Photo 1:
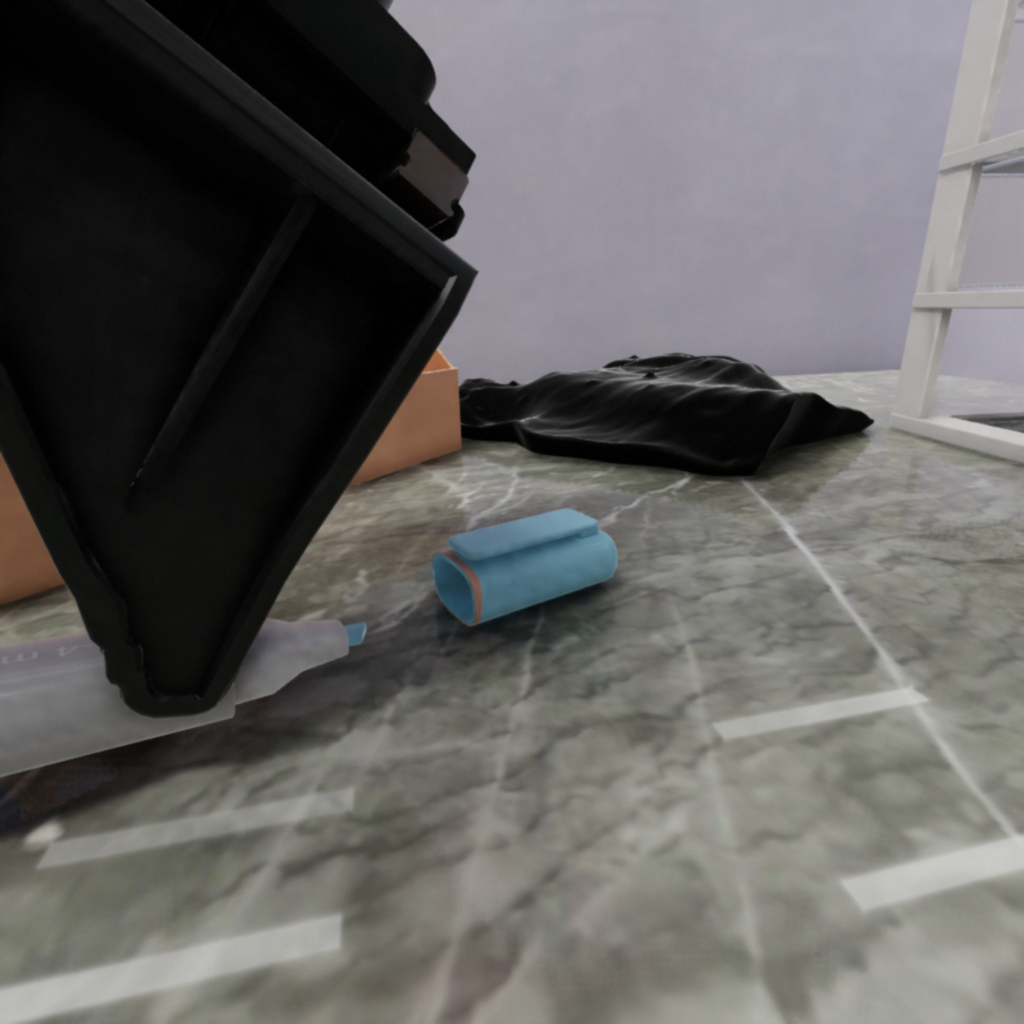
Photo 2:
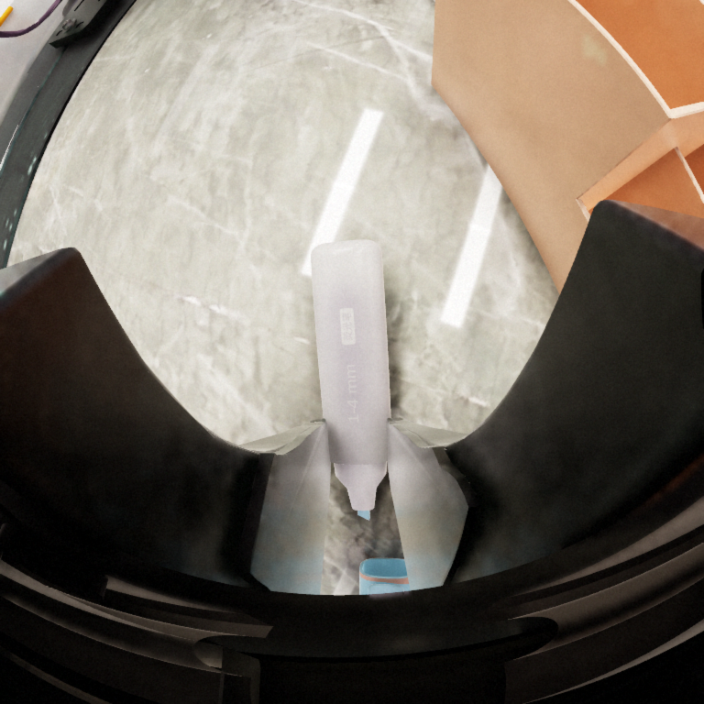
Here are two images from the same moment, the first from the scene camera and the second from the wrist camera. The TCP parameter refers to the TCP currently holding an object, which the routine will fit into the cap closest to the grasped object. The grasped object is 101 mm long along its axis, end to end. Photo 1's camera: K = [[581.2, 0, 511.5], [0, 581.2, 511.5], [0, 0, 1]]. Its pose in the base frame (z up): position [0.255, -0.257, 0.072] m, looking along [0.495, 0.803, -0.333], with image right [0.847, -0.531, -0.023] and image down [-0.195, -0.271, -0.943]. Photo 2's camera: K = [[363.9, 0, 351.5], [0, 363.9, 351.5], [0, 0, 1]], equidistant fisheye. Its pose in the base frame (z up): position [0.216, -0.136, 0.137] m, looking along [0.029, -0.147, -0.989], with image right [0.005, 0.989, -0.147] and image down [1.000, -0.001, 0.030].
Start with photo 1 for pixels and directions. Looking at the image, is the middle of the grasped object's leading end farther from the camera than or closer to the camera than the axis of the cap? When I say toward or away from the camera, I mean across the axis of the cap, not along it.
Closer
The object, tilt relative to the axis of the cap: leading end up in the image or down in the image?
Down
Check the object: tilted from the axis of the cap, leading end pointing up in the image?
No
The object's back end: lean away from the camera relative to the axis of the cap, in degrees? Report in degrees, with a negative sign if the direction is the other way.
-6
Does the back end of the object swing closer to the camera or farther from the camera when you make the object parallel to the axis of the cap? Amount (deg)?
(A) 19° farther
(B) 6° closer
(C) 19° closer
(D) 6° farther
D
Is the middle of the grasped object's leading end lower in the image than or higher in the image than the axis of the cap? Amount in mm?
Lower, 3.4 mm
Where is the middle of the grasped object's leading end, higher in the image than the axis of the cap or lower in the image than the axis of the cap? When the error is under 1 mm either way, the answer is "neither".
Lower
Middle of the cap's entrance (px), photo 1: [452, 588]
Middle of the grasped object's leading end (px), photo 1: [368, 629]
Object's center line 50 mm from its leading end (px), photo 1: [71, 690]
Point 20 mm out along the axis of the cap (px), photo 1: [373, 611]
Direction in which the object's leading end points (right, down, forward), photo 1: [0.82, -0.08, 0.57]
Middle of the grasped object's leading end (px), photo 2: [366, 518]
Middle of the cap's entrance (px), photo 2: [387, 567]
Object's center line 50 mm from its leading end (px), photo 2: [358, 396]
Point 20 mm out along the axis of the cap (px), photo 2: [389, 527]
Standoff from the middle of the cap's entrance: 24.1 mm
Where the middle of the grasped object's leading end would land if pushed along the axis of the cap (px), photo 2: [365, 568]
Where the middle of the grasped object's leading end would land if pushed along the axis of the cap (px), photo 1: [469, 598]
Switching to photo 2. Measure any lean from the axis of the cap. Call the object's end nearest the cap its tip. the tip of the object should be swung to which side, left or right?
left
